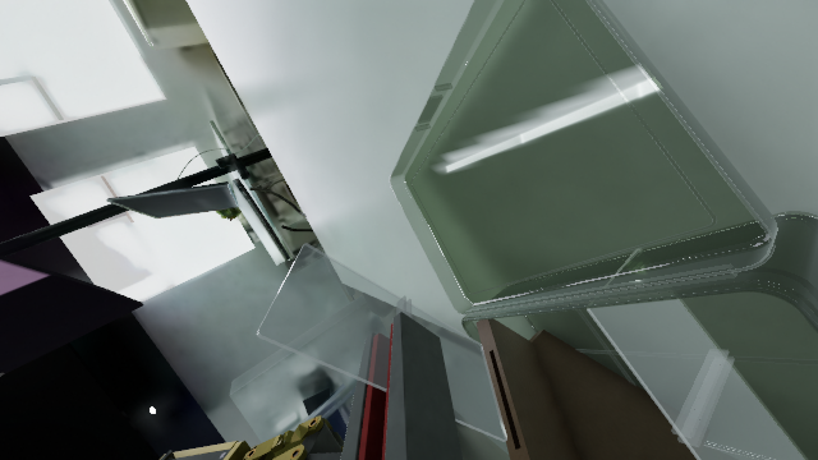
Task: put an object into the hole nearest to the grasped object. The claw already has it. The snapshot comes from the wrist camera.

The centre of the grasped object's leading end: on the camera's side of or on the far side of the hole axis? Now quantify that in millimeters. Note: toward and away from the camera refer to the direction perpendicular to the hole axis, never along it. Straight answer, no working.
camera's side, 3 mm

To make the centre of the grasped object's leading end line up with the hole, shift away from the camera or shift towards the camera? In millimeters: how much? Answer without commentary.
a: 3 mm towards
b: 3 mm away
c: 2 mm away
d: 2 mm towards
b

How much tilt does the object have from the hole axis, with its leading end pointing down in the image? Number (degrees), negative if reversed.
0

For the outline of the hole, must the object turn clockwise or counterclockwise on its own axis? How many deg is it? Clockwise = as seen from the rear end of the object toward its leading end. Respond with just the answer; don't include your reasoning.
clockwise, 1 deg

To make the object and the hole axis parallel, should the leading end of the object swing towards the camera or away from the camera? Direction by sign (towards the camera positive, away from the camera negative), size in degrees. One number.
0

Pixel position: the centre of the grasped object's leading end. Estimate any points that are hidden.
(492, 386)

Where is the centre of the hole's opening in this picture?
(502, 392)

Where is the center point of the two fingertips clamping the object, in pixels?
(402, 344)

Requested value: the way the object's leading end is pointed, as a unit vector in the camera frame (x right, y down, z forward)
[0.77, 0.53, 0.34]

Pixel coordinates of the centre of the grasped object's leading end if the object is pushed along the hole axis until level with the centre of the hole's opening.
(507, 394)
